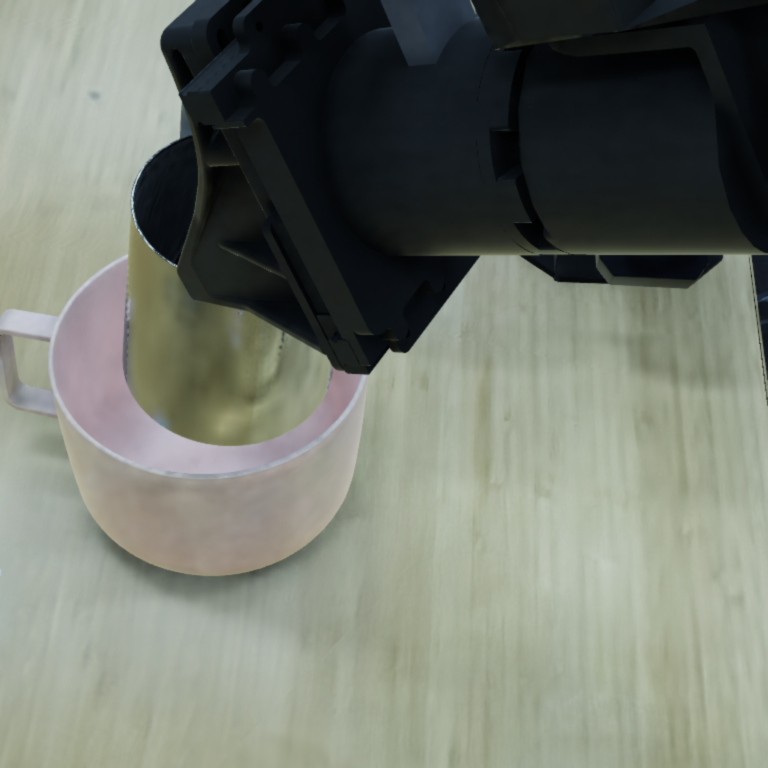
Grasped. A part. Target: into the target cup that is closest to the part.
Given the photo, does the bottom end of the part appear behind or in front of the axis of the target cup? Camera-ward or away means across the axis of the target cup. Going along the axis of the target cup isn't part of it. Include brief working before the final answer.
Lower end at x=228, y=363, target cup at x=210, y=348
Gap along the axis ≈ 30.5 mm
Pushed straight in, it lands at x=230, y=415
Its miss has a component of 67.9 px toward the viewer
Scale that way ≈ 2.0 px/mm
Offset = 67.9 / 2.0 = 34.0 mm
So: in front

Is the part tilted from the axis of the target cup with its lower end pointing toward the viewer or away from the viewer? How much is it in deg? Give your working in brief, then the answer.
If it were straight, the part would be seen about 41° from end-on
It's seen about 38° from end-on
Its back end leans 41 - 38 = 3° toward the viewer, so its lower end points away from the viewer
So: away, 3°

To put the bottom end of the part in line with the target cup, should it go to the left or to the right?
left

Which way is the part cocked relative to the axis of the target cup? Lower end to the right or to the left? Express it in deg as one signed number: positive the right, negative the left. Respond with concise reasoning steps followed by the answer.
Lower end at x=228, y=363
20 mm back along its center line: x=230, y=328
If it were straight, that would be at x=226, y=326
The difference has a component of 3.4 px to the right
At about 2.85 px/mm, that's 3.4 / 2.85 = 1.2 mm
Its back end leans asin(1.2 / 20) = 3° that way, so its lower end points to the left
So: -3

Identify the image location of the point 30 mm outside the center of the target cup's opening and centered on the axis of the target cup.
x=207, y=296

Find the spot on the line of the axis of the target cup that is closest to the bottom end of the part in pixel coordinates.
x=207, y=295

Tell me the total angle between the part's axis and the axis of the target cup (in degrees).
5°
